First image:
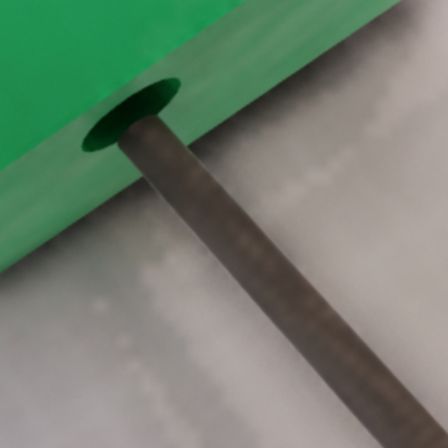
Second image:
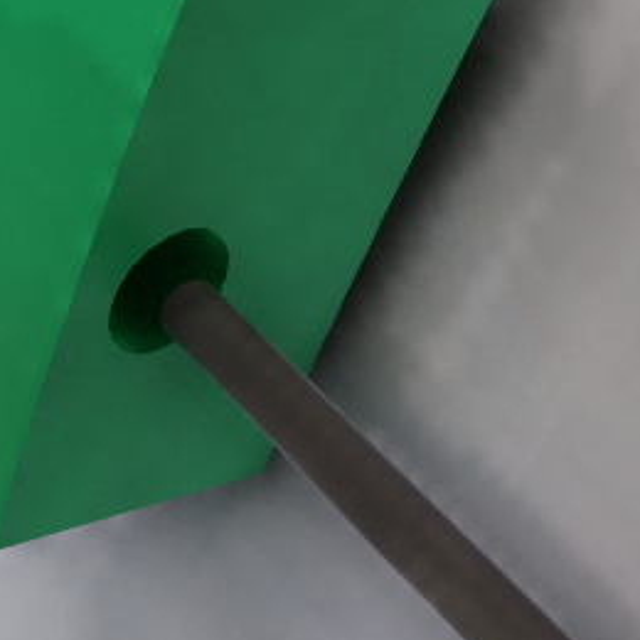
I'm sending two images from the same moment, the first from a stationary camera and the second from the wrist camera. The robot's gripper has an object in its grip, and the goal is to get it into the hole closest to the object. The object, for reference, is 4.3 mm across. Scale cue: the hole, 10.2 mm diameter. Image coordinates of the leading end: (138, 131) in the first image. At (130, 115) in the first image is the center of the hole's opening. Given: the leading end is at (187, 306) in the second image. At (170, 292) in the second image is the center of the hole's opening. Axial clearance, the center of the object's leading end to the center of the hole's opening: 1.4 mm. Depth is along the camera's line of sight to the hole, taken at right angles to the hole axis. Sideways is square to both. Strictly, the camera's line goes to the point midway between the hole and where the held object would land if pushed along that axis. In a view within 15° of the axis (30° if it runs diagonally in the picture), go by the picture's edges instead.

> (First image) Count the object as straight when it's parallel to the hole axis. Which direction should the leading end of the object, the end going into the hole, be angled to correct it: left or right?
right
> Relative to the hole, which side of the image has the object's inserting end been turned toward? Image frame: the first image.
Left
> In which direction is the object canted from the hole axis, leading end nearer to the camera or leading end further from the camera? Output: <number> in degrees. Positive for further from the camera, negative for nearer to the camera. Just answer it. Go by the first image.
7
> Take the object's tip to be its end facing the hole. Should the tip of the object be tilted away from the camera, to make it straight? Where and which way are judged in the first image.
No
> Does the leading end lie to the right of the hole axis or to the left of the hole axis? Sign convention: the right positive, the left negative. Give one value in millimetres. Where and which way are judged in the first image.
-0.4
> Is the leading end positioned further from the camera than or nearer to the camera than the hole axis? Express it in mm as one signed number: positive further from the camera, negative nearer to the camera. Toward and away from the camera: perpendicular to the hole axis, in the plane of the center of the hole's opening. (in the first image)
0.6
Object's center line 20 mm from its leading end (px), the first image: (296, 308)
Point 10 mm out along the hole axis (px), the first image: (204, 205)
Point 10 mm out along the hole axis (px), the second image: (265, 377)
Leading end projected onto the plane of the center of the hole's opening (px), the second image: (175, 295)
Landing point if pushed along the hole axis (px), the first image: (128, 119)
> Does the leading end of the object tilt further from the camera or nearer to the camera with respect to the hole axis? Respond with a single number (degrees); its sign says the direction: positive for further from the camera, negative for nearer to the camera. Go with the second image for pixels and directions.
7
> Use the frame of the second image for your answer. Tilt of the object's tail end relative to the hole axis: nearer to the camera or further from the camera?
Nearer
